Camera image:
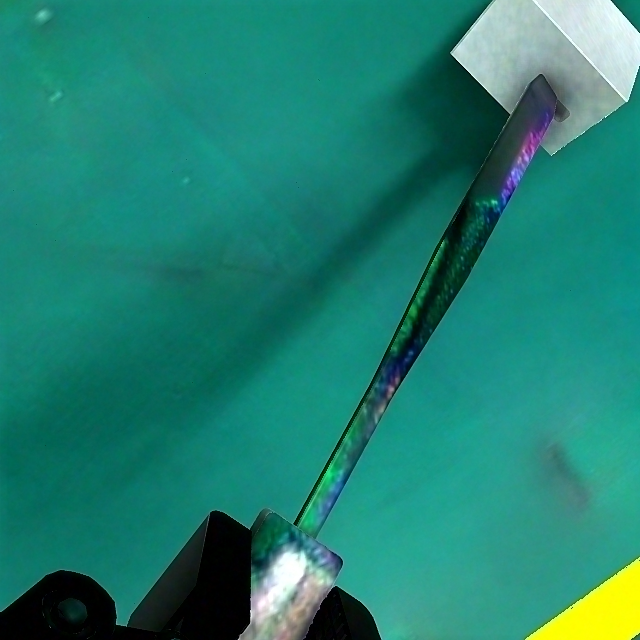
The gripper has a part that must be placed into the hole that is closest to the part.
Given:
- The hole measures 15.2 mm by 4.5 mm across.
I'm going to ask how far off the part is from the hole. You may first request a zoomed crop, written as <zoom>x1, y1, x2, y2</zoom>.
<zoom>440, 20, 640, 220</zoom>
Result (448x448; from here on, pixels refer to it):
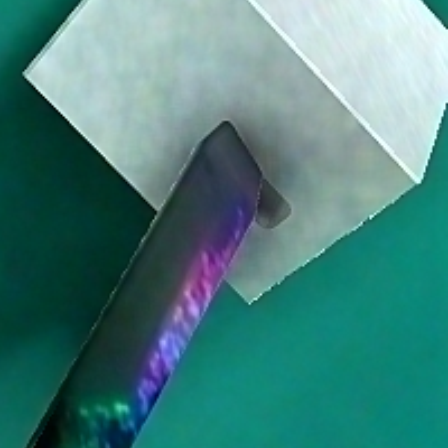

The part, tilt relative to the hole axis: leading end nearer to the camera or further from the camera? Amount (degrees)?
Nearer, 4°

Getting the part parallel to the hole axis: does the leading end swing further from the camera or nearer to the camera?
Further
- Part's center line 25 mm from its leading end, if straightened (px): (192,242)

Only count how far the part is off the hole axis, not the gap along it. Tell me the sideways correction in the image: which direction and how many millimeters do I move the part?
Right, 2.6 mm

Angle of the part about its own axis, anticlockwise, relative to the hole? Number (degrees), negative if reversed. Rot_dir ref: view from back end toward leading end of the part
-11

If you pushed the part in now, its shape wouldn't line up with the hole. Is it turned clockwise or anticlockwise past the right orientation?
It's turned clockwise past it.

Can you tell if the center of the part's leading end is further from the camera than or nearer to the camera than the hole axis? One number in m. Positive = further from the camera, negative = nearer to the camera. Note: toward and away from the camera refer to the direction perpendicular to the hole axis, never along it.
-0.0043
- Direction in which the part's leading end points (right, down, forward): [0.51, -0.75, 0.42]
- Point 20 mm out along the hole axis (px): (208,256)
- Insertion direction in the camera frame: [0.50, -0.72, 0.48]
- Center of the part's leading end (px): (241,151)
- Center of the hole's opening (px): (245,184)
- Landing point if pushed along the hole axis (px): (242,148)
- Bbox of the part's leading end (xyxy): [217, 118, 264, 184]
